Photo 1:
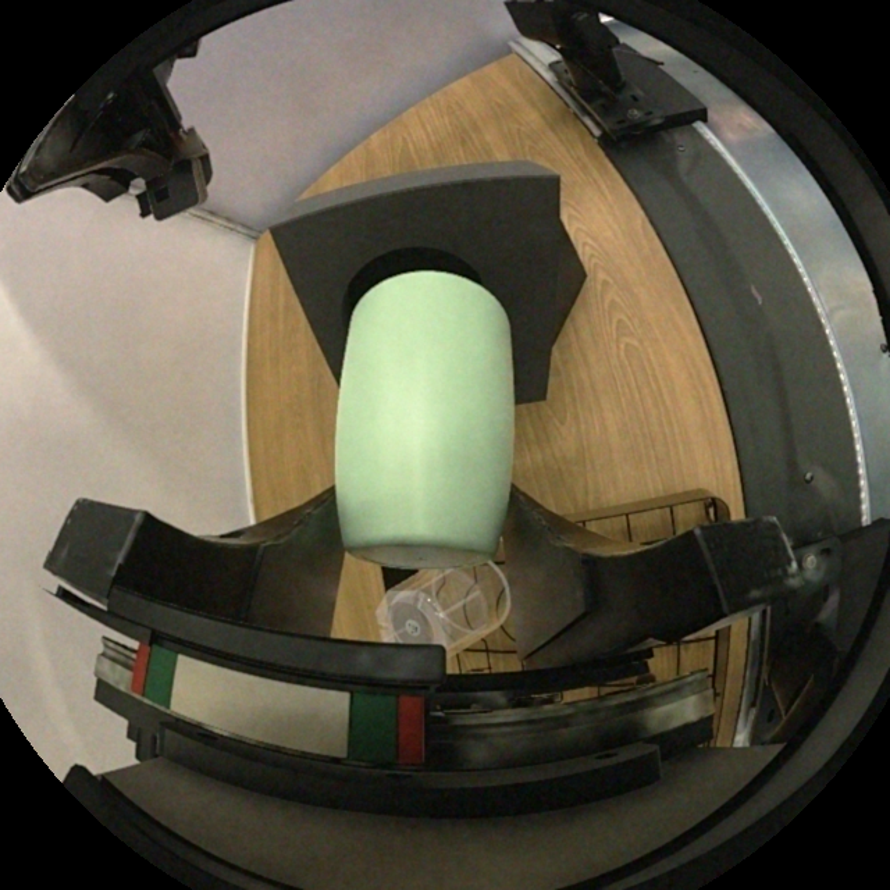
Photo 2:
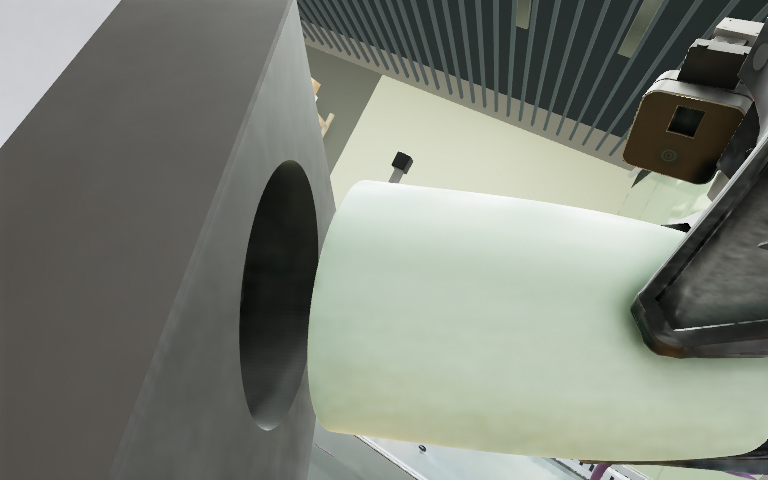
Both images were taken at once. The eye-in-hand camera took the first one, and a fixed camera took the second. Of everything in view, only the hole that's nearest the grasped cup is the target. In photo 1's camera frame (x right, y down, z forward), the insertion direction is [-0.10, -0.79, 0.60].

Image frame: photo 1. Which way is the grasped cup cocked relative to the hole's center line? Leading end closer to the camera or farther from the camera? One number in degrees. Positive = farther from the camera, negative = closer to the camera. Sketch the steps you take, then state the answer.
If it were straight, the grasped cup would be seen about 36° from end-on
It's seen about 44° from end-on
Its back end leans 44 - 36 = 8° farther from the camera, so its leading end points closer to the camera
So: -8
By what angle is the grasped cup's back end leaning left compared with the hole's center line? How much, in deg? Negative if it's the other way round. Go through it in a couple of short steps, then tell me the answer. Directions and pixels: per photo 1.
Leading end at (429, 337)
50 mm back along its center line: (425, 423)
If it were straight, that would be at (438, 412)
The difference has a component of 14.4 px left
At about 2.5 px/mm, that's 14.4 / 2.5 = 5.8 mm
Its back end leans asin(5.8 / 50) = 7° that way, so its leading end points right
So: +7
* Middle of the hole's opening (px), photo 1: (416, 317)
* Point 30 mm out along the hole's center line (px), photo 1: (418, 350)
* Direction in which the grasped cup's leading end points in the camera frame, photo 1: [0.01, -0.88, 0.48]
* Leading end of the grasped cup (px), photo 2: (356, 300)
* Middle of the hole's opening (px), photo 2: (290, 289)
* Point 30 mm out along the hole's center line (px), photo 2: (384, 294)
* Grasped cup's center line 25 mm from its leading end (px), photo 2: (432, 309)
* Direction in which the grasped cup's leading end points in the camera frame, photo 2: [-0.97, -0.08, 0.23]
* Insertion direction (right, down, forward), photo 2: [-1.00, -0.05, 0.05]
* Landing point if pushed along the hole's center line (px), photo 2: (294, 297)
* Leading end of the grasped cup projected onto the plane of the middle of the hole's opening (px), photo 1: (427, 315)
